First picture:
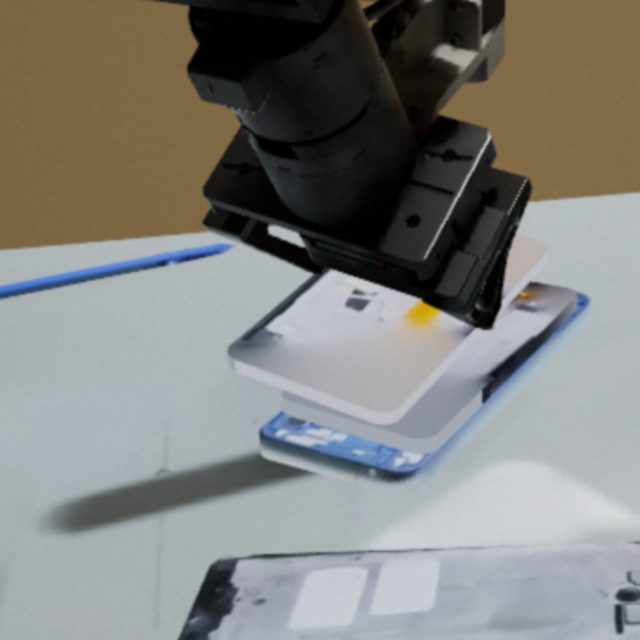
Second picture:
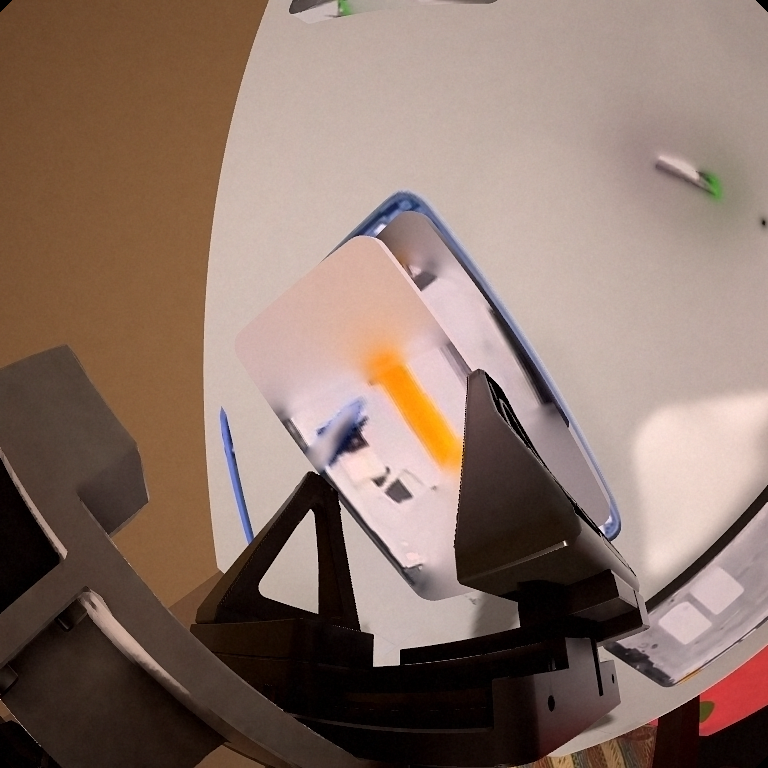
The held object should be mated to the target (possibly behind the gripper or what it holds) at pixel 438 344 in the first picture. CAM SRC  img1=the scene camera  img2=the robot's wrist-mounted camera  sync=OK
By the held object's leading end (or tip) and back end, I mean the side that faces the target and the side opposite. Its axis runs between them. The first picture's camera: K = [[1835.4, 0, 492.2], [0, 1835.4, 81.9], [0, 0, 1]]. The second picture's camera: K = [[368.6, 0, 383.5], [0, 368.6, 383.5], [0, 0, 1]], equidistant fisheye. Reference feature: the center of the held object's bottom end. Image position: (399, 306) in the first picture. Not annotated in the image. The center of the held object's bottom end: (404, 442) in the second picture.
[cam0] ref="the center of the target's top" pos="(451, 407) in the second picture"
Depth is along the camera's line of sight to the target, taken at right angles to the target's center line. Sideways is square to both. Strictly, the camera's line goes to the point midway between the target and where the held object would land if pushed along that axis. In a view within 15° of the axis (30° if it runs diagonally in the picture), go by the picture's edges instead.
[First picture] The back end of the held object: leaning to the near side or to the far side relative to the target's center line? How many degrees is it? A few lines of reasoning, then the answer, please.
Leading end at (399, 306)
10 mm back along its center line: (399, 286)
If it were straight, that would be at (398, 285)
The difference has a component of 1.3 px to the near side
At about 1.0 px/mm, that's 1.3 / 1.0 = 1.3 mm
Its back end leans asin(1.3 / 10) = 7° that way, so its leading end points to the far side
Answer: 7° to the near side
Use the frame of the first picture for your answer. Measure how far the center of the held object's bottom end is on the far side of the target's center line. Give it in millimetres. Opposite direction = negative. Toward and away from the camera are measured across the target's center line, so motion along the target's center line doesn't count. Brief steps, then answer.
The first picture: leading end at (399, 306), target at (438, 344)
The second picture: leading end at (404, 442), target at (451, 407)
Let g be the gap along the axis, d the offset away from the first picture's camera, and s the offset to the right in the first picture
s ≈ -16.0 mm
In the first picture it looks 16.8 mm out along the axis: 0.89 g + 0.45 d + 0.01 s = 16.8
In the second picture it looks -3.2 mm across the axis (down is positive): -0.95 d - 0.3 s = -3.2
Solving: g = 14.8 mm, d = 8.4 mm
Answer: 8.4
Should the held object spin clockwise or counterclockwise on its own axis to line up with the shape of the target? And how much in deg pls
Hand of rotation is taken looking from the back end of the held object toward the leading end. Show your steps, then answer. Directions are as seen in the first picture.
Across its leading end, its midline runs from (319, 280) to (482, 333)
Matched to the target, that would run from (320, 279) to (481, 334)
So it's rolled about 1° counterclockwise
Answer: 1° clockwise
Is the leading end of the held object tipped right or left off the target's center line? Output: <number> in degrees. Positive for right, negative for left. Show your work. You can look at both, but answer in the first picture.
Leading end at (399, 306)
10 mm back along its center line: (399, 286)
If it were straight, that would be at (398, 285)
The difference has a component of 1.5 px right
At about 2.34 px/mm, that's 1.5 / 2.34 = 0.6 mm
Its back end leans asin(0.6 / 10) = 3° that way, so its leading end points left
Answer: -3
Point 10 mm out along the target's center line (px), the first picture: (437, 323)
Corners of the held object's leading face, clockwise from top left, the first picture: (218, 367), (405, 205), (559, 252), (390, 429)
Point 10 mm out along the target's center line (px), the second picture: (442, 416)
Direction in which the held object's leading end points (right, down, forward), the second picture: [0.36, -0.29, 0.89]
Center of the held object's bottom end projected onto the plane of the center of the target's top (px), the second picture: (419, 428)
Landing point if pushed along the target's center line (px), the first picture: (400, 337)
